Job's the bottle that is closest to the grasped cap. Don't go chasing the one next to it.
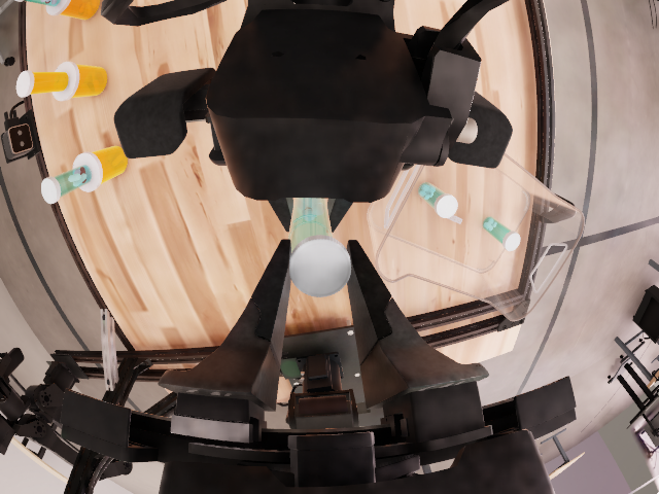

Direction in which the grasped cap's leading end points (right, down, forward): [-0.06, -0.29, 0.96]
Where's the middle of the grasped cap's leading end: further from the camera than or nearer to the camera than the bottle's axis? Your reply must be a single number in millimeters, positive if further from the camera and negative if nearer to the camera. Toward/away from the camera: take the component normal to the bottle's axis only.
-0.3
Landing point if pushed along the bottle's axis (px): [317, 241]
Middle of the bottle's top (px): [310, 242]
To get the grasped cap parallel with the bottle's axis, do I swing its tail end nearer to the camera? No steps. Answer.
No
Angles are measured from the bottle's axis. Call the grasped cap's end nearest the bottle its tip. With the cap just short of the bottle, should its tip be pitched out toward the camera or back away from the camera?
Out toward the camera
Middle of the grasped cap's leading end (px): [319, 264]
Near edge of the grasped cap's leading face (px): [318, 234]
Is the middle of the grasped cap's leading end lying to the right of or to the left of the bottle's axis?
Right
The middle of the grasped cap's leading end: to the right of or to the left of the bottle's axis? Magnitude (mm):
Right, 3.7 mm
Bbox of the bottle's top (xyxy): [288, 221, 333, 261]
